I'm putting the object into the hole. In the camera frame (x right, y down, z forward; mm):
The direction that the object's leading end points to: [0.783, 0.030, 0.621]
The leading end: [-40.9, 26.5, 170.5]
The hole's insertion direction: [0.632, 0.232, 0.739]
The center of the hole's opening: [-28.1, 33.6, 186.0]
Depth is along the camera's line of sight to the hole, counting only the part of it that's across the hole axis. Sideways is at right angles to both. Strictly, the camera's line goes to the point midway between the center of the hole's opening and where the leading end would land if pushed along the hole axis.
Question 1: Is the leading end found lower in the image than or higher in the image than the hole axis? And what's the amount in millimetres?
higher, 2.2 mm

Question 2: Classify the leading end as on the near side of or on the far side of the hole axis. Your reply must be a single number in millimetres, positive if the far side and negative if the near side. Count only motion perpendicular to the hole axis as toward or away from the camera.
-0.4

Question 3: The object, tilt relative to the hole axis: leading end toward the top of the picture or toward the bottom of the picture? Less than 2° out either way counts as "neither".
up

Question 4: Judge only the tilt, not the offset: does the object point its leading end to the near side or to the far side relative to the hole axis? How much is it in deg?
near side, 11.5°
